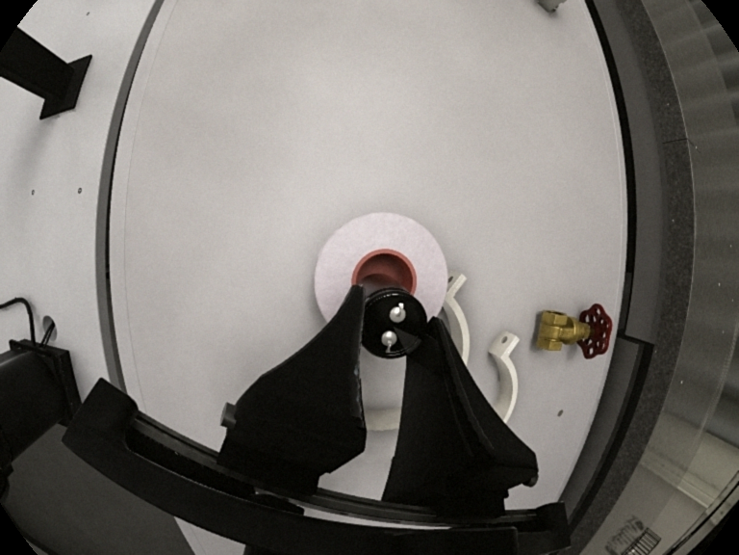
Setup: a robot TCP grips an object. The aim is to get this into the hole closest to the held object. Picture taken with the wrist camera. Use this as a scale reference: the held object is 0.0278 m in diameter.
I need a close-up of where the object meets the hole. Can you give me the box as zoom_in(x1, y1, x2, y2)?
zoom_in(270, 230, 440, 400)
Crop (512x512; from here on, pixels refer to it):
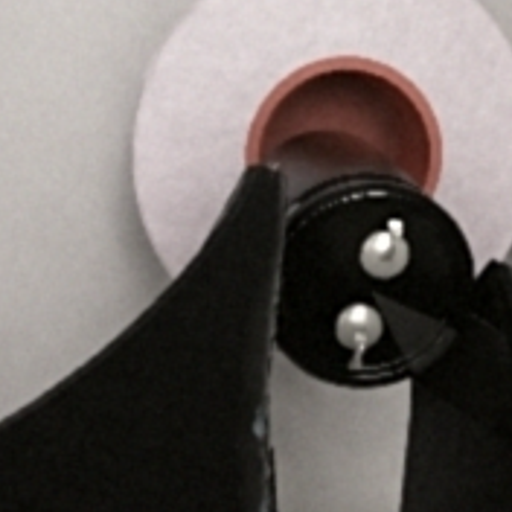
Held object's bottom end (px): (323, 208)
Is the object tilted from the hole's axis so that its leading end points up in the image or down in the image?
Up
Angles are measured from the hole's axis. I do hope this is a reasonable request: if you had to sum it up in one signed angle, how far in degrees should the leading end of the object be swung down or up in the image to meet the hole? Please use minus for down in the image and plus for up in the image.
-3.3°
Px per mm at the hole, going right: 5.4
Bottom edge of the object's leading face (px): (322, 284)
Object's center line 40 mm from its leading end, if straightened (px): (385, 264)
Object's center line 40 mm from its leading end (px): (366, 282)
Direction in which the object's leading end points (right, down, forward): [-0.12, -0.17, 0.98]
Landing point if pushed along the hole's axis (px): (316, 201)
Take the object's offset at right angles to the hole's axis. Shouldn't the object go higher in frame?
Yes
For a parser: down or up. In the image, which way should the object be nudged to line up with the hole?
up
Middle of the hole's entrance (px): (346, 158)
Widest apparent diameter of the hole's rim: 177 px
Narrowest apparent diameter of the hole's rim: 170 px
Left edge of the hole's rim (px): (257, 160)
